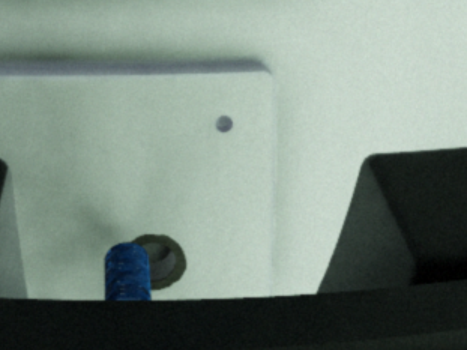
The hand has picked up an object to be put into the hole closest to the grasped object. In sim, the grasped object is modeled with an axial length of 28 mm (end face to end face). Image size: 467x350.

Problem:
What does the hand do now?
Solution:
Tilt the object's rear end 13° toward the camera, pivoting on its leading end. Move the object 5 mm right and 5 mm away from the camera. Then guide it straight in.
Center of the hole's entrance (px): (153, 262)
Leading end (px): (126, 257)
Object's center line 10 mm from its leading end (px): (127, 289)
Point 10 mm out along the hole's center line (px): (156, 283)
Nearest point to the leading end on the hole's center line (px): (155, 280)
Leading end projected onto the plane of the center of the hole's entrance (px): (125, 240)
